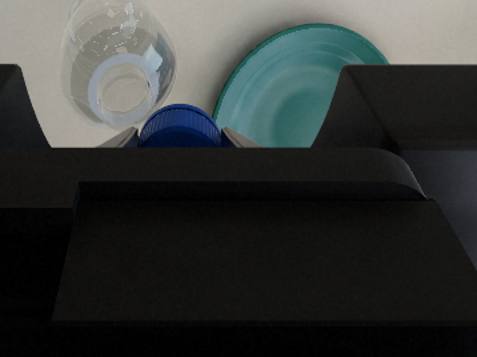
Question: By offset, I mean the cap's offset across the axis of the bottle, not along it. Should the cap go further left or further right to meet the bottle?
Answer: left
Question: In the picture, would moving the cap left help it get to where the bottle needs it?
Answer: Yes
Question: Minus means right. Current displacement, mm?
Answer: -14.4 mm
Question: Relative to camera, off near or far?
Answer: Far
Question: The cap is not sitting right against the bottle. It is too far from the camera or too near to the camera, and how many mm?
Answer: Too far from the camera, by 7.3 mm.
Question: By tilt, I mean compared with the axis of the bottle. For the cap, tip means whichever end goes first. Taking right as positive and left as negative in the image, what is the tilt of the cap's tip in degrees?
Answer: 15°
